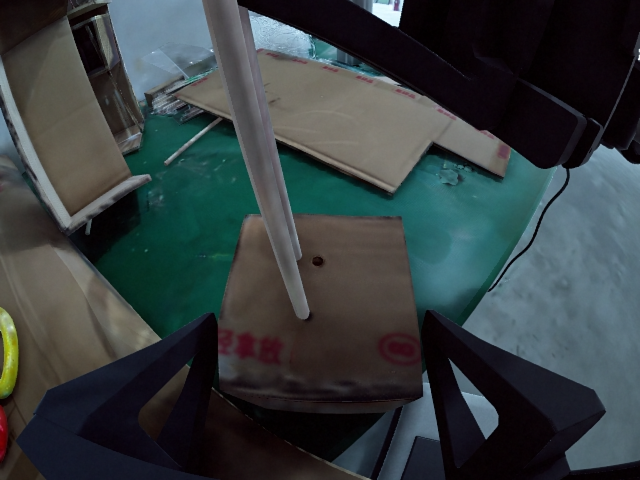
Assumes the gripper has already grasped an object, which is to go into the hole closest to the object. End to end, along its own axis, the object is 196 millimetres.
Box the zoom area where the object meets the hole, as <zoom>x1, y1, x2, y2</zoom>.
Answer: <zoom>250, 200, 350, 300</zoom>
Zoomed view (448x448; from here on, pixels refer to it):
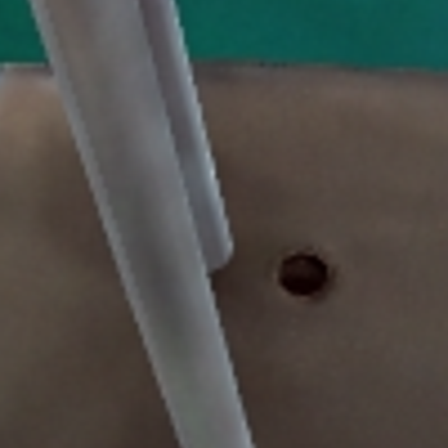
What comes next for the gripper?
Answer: Swing the object's top 4° right, pivoting on its leading end. Move the object 8.2 mm right and 2.5 mm closer to the camera. Then push it straight in.
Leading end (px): (206, 255)
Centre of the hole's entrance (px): (302, 274)
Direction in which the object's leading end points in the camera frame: [0.08, 0.60, 0.79]
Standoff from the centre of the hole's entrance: 0.6 mm
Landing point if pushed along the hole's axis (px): (206, 259)
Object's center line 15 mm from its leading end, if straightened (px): (190, 142)
